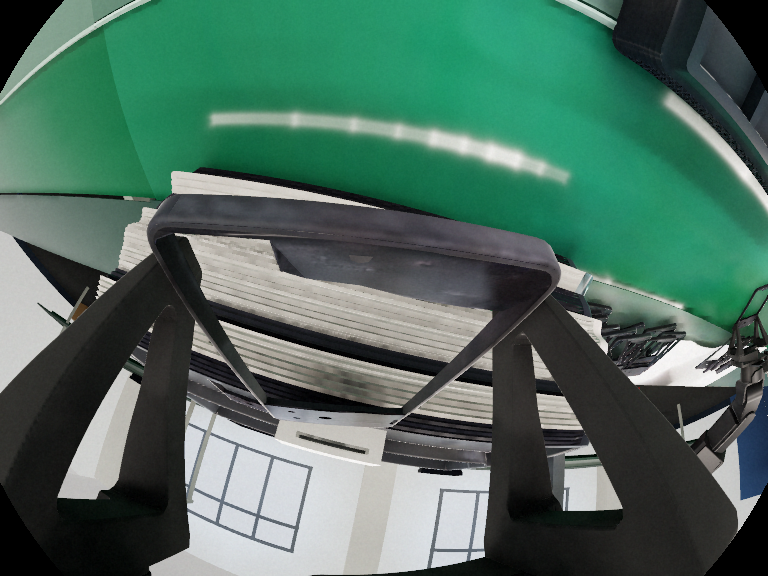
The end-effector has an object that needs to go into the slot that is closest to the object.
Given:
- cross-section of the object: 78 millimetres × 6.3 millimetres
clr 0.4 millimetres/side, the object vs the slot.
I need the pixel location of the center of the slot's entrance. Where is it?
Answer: (332, 443)
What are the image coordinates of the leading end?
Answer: (332, 421)
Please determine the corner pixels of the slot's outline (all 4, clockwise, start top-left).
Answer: (296, 430), (369, 448), (368, 455), (295, 436)
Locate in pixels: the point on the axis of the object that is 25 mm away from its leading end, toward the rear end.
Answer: (333, 414)
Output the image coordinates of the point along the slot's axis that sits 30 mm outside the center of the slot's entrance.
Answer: (332, 441)
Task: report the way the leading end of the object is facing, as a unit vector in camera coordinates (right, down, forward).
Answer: [-0.18, 0.57, 0.80]
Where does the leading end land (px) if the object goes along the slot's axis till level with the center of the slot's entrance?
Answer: (330, 439)
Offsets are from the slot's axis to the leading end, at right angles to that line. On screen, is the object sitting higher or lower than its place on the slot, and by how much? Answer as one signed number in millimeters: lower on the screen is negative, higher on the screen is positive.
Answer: +4.5 mm
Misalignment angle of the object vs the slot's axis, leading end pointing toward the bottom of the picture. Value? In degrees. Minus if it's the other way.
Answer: 0
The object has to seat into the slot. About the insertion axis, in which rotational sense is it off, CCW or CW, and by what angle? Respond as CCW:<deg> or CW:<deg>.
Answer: CCW:11
